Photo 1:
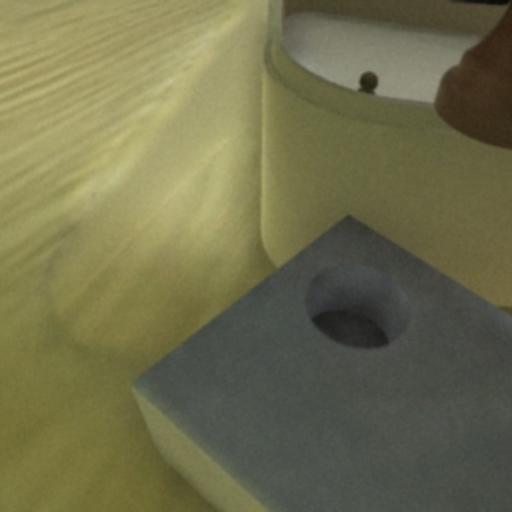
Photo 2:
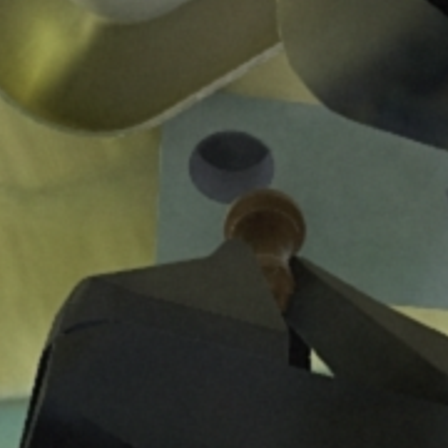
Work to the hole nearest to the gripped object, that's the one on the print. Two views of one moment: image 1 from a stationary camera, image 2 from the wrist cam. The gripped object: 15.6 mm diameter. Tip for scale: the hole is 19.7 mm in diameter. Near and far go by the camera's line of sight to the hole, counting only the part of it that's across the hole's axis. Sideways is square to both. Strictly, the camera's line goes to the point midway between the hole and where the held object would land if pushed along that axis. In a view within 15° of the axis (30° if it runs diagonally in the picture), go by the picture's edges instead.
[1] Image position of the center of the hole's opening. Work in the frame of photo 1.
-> [358, 303]

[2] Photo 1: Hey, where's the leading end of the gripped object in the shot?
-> [488, 122]

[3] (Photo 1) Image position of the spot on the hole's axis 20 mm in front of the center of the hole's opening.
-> [384, 219]

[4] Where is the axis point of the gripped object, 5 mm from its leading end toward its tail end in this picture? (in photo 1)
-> [506, 83]

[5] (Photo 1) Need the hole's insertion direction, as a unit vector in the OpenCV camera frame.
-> [-0.14, 0.60, 0.79]

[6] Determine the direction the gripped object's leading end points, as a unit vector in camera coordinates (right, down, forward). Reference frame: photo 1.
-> [-0.19, 0.68, 0.70]

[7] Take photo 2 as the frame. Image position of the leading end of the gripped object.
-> [264, 223]

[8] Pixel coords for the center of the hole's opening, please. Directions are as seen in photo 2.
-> [231, 168]

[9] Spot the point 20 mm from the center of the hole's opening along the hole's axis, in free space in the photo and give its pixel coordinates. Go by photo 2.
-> [229, 219]

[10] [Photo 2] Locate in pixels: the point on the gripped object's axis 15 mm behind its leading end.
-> [264, 264]

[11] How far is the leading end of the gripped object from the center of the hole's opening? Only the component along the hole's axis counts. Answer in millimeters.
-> 35 mm

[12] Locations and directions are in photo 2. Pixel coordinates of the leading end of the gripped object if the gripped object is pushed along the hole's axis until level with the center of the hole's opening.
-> [262, 133]

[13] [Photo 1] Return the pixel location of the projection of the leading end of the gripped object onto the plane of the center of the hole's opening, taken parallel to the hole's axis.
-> [413, 291]

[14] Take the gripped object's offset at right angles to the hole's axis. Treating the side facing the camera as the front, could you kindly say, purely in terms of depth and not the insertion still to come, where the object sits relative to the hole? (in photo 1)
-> Behind it

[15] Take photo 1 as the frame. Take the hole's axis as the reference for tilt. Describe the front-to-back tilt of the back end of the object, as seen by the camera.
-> Leaning away from the camera
